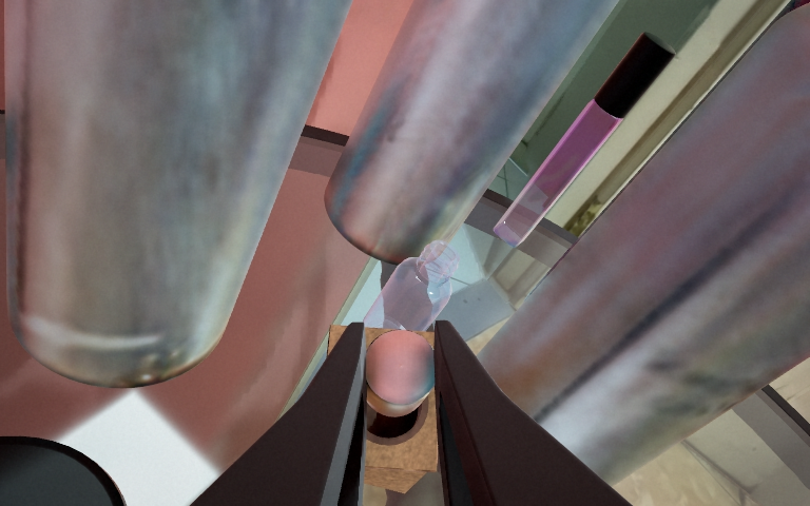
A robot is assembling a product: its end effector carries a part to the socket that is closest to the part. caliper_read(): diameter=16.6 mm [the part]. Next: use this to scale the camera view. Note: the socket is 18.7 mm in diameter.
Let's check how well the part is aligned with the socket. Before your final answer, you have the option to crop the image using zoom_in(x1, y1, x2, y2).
zoom_in(320, 310, 470, 460)
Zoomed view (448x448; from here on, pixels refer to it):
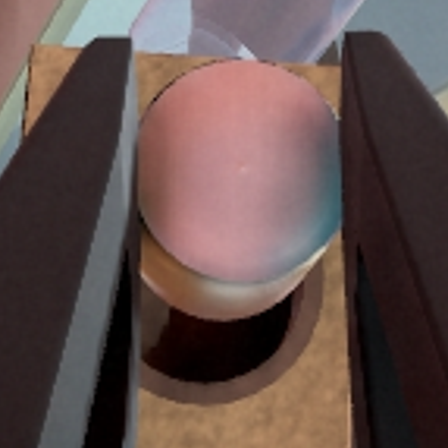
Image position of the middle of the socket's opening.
(204, 278)
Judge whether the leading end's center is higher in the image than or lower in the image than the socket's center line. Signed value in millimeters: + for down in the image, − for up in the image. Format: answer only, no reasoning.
-2.9
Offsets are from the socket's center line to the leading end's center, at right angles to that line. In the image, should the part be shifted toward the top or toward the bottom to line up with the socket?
Toward the bottom
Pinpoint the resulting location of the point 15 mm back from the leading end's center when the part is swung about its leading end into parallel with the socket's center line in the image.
(230, 190)
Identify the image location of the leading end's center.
(222, 219)
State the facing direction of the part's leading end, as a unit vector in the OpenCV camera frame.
[-0.08, 0.38, 0.92]
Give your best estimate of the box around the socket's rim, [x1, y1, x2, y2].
[105, 178, 303, 382]
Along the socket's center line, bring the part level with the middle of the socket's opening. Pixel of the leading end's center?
(215, 247)
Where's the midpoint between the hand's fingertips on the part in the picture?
(238, 97)
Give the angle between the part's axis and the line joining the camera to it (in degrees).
10.4
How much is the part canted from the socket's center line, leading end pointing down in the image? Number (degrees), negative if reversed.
1.4
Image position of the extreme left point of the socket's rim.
(104, 277)
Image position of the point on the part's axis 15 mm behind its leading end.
(235, 185)
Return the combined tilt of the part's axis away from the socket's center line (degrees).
2.1
